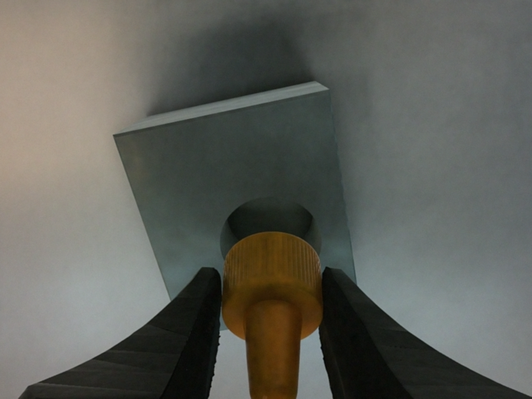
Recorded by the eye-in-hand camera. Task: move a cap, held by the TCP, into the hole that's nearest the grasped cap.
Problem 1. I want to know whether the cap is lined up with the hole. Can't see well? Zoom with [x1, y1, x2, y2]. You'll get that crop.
[130, 79, 450, 399]
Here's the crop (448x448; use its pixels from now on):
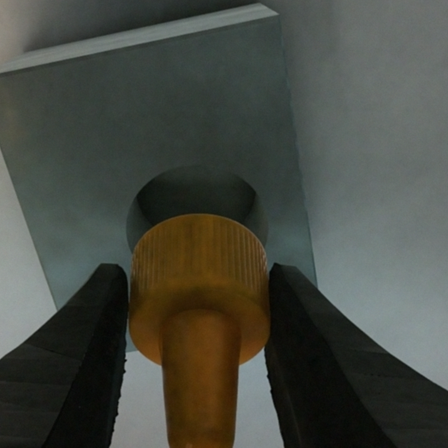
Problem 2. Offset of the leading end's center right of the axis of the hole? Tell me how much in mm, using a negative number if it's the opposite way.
0
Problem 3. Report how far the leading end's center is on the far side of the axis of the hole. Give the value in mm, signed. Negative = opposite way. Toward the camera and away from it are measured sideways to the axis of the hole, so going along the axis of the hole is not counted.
0
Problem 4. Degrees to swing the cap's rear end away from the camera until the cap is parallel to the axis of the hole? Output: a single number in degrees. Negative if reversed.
-15
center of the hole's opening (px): (197, 231)
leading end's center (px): (199, 263)
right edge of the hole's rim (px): (268, 229)
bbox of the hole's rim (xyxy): [126, 164, 268, 291]
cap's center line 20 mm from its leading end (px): (199, 334)
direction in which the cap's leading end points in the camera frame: [0.00, -0.59, 0.81]
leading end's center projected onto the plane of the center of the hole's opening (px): (198, 231)
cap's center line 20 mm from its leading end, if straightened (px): (200, 315)
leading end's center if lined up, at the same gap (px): (198, 263)
